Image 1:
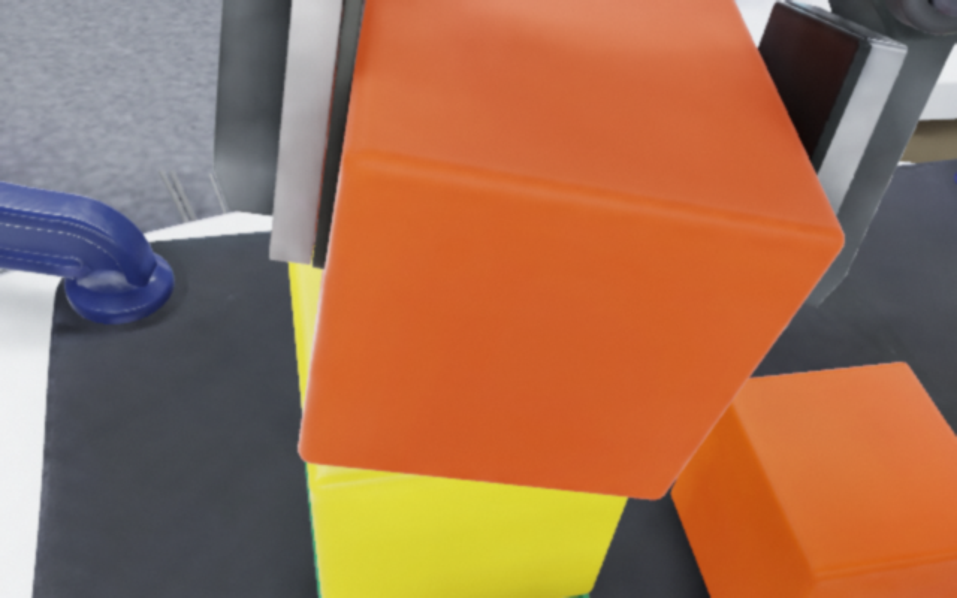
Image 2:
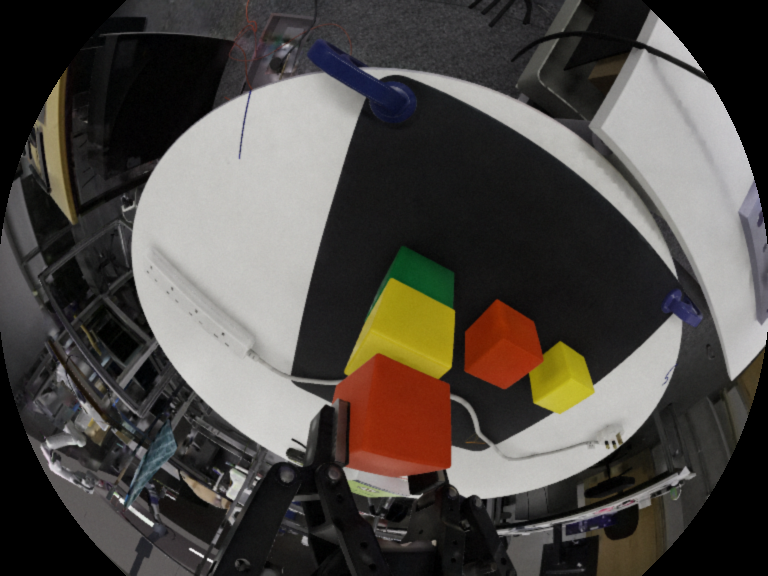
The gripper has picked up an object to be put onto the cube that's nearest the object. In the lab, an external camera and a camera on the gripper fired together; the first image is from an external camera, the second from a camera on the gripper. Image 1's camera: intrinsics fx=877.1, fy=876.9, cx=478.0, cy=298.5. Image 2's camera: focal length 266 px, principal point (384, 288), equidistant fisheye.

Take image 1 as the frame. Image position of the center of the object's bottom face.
(481, 344)
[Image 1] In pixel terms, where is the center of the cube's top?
(454, 334)
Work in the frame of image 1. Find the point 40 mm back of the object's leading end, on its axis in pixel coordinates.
(558, 128)
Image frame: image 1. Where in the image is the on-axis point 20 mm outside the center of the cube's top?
(463, 241)
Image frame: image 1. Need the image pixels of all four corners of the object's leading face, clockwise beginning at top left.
(330, 210), (614, 254), (663, 506), (295, 468)
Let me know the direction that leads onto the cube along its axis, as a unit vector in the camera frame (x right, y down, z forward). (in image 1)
[-0.08, 0.69, 0.72]
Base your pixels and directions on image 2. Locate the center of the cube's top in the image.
(393, 372)
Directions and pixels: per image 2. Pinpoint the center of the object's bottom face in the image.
(390, 385)
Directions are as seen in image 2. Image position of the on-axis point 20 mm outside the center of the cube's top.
(385, 401)
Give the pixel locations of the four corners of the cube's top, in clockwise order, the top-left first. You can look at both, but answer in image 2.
(369, 329), (453, 368), (410, 403), (342, 374)
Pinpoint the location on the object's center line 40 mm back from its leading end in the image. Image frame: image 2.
(383, 450)
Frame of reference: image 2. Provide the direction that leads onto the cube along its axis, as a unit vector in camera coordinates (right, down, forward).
[0.23, -0.57, 0.79]
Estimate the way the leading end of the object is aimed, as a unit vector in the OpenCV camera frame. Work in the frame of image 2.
[0.11, -0.65, 0.75]
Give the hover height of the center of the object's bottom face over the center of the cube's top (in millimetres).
4.5 mm
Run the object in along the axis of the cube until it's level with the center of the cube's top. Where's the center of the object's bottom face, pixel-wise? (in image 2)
(392, 379)
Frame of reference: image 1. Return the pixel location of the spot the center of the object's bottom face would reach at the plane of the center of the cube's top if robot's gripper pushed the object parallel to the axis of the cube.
(478, 363)
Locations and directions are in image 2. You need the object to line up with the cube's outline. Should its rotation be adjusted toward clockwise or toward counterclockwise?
It should be adjusted toward counterclockwise.
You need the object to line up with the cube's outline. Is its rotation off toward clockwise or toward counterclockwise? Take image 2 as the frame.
It's off toward clockwise.
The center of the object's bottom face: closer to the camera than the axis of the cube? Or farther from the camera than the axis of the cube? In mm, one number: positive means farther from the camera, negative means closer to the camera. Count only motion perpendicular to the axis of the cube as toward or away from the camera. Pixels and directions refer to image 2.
6.7
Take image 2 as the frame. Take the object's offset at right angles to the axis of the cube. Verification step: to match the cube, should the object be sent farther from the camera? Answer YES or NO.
NO
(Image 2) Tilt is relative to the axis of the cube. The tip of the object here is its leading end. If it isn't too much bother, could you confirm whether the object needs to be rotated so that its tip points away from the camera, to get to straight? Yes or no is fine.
Yes
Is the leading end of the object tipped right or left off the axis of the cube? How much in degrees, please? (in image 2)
left, 8°
